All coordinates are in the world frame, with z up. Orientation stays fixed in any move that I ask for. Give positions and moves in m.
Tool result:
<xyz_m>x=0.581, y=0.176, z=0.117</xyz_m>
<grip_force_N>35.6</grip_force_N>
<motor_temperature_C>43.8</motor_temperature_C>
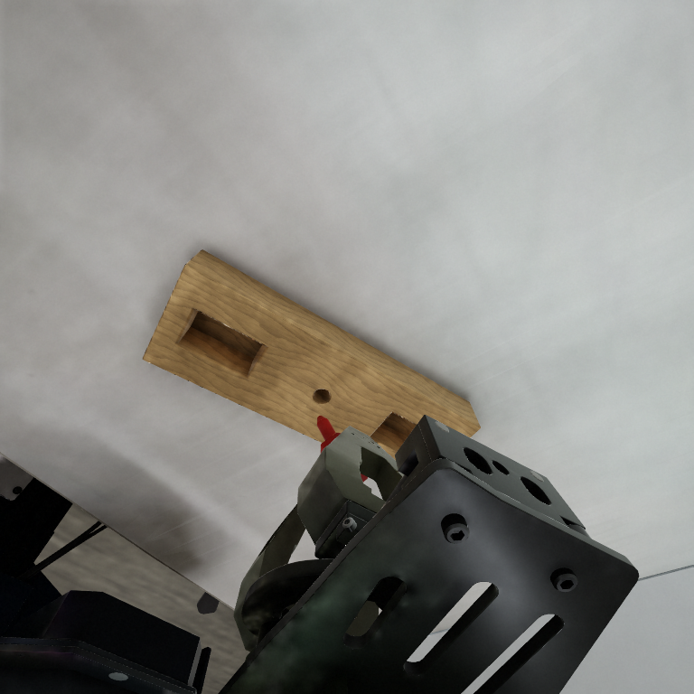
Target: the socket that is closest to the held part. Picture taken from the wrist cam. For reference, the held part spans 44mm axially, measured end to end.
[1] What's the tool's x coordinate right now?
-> 0.581 m
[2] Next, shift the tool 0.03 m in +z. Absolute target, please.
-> x=0.581, y=0.176, z=0.147
